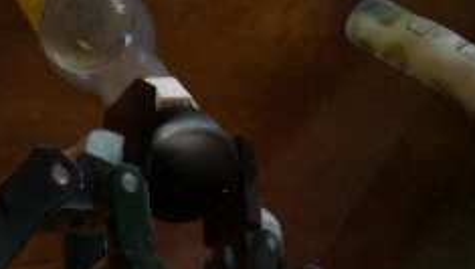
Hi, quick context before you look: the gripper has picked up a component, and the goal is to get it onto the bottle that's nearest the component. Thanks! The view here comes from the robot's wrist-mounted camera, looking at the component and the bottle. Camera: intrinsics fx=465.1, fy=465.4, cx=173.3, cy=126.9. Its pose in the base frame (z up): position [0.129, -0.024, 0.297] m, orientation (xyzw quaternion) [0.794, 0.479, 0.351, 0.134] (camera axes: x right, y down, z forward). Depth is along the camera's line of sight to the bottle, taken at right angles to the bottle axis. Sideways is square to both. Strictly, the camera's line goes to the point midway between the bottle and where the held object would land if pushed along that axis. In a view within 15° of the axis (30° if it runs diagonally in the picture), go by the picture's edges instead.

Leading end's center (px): (174, 151)
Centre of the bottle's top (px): (168, 129)
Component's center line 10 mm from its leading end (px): (182, 165)
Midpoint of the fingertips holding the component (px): (180, 123)
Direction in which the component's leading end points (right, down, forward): [-0.27, -0.41, 0.87]
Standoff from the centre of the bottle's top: 11 mm
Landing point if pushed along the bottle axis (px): (161, 134)

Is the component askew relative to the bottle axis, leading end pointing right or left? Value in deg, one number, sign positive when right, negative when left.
2

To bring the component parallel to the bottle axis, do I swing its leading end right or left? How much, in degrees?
2° left

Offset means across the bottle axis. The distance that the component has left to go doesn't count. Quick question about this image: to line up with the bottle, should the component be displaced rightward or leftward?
It should be displaced rightward.

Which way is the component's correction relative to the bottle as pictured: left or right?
Right

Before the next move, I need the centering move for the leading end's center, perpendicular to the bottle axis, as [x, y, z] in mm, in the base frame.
[-0.5, 3.0, 0.0]

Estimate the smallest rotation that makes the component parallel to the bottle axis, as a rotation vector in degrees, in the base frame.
[-5, 14, 0]

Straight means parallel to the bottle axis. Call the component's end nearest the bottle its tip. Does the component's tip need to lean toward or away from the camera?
It needs to lean toward the camera.

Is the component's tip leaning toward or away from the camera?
It's leaning away from the camera.

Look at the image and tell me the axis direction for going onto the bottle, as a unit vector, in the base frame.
[0.00, 0.00, -1.00]
